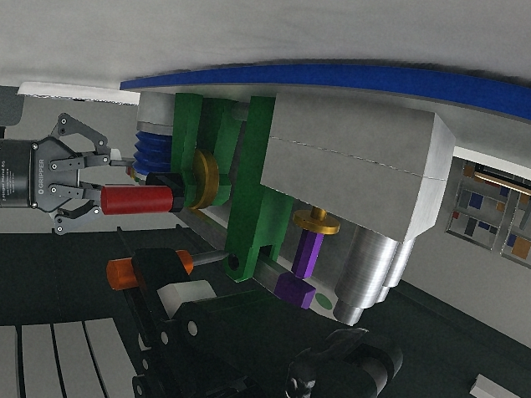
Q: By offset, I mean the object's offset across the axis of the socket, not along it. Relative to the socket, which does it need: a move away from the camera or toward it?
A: toward
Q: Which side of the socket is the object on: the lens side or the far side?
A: the far side
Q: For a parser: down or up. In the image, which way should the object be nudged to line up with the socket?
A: down
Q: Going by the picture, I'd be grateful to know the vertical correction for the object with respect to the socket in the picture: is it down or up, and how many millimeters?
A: Down, 6.1 mm
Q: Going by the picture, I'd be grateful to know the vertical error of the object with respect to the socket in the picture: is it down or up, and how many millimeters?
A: Up, 6.1 mm
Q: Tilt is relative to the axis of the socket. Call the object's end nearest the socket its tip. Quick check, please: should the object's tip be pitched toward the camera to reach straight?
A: Yes
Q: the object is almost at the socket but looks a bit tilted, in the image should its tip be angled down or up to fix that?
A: its tip should be angled down.
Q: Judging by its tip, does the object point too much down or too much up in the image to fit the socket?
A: up
